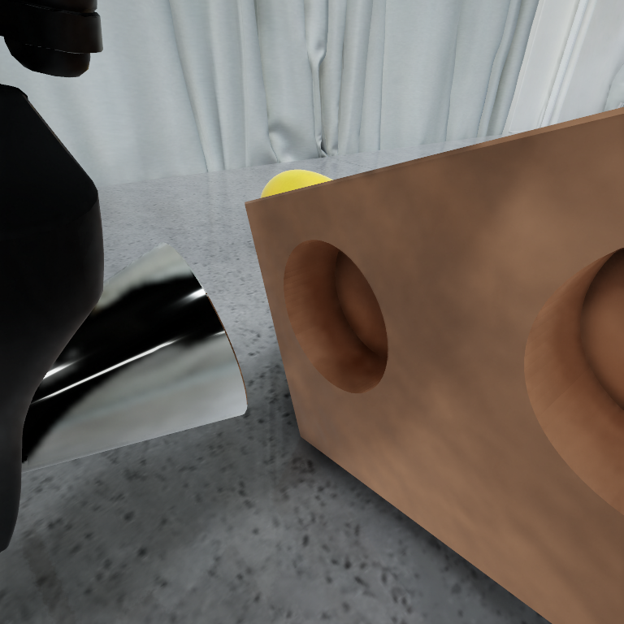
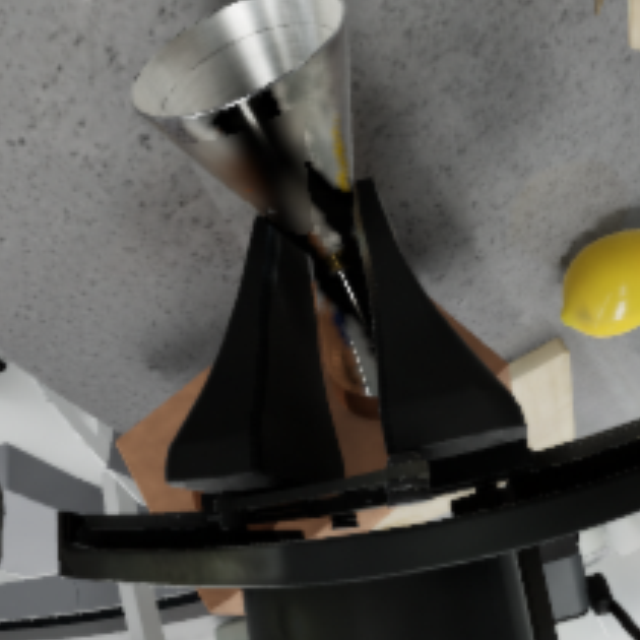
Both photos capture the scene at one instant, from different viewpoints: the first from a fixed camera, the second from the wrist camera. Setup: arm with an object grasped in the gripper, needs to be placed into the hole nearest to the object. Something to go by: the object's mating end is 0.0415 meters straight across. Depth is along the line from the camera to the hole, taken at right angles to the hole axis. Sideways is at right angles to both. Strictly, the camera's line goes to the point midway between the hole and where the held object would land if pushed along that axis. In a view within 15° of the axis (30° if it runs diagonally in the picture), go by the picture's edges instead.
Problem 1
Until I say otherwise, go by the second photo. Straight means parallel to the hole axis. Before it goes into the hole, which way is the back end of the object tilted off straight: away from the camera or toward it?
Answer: The back end is tilted 4.9° away from the camera.
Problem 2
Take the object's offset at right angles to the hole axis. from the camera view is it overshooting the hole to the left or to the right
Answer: to the right
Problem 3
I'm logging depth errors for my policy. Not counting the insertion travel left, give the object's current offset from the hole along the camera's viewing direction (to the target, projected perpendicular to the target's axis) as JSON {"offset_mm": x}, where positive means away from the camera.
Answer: {"offset_mm": -7}
